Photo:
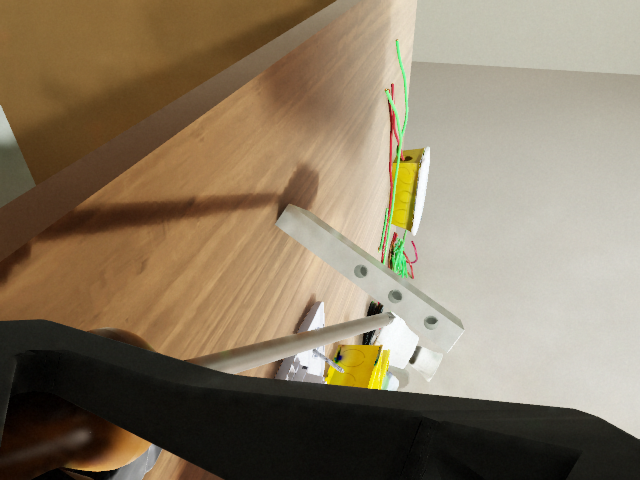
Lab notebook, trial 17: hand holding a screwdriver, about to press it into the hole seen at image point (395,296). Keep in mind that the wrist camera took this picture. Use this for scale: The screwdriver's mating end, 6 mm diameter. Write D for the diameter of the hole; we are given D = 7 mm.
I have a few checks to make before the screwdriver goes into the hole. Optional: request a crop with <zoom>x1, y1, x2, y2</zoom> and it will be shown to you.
<zoom>330, 260, 430, 360</zoom>
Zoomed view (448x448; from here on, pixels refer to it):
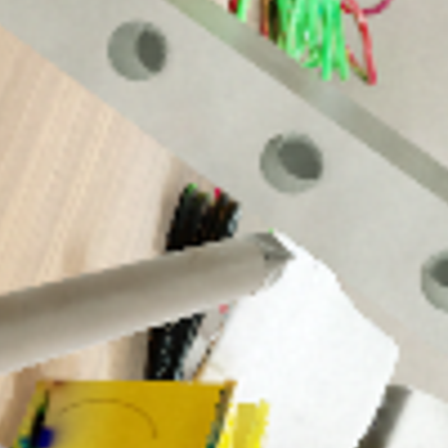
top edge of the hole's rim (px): (291, 131)
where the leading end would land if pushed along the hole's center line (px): (296, 243)
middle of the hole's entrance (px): (291, 163)
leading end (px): (288, 254)

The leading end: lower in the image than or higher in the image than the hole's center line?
lower

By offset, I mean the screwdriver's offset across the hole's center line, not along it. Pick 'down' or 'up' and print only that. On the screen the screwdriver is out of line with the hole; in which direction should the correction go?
up

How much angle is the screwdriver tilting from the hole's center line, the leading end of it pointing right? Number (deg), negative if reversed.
13
